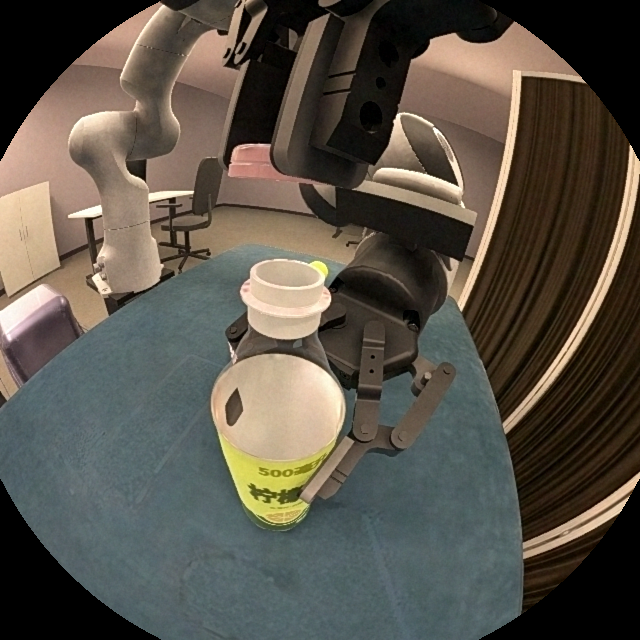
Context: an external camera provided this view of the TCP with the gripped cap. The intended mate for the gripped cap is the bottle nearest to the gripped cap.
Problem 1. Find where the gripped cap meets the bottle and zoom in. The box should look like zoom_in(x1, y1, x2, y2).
zoom_in(130, 120, 360, 350)
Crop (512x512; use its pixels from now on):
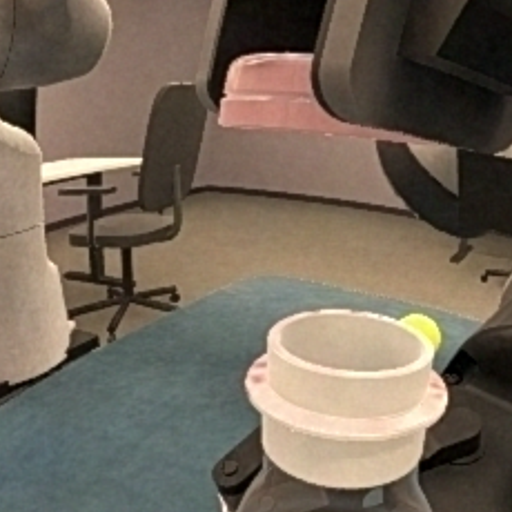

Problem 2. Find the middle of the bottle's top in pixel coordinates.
[351, 337]

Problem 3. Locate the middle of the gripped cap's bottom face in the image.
[336, 131]

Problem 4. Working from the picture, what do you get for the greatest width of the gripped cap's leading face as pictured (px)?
235

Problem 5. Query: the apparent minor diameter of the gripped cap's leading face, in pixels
9

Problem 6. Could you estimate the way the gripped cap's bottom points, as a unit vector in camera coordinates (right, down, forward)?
[-0.16, 0.82, 0.54]

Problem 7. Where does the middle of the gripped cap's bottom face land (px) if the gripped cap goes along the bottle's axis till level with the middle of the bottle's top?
[316, 351]

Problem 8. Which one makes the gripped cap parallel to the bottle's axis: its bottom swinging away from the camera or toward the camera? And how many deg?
1 degree toward

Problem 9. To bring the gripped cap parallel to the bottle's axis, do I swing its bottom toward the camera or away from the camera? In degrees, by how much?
1 degree toward

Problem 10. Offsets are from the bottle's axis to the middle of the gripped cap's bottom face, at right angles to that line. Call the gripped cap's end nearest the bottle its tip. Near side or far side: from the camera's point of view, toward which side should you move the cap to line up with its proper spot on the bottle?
Far side

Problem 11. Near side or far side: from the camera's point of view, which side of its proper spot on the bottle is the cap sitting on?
Near side
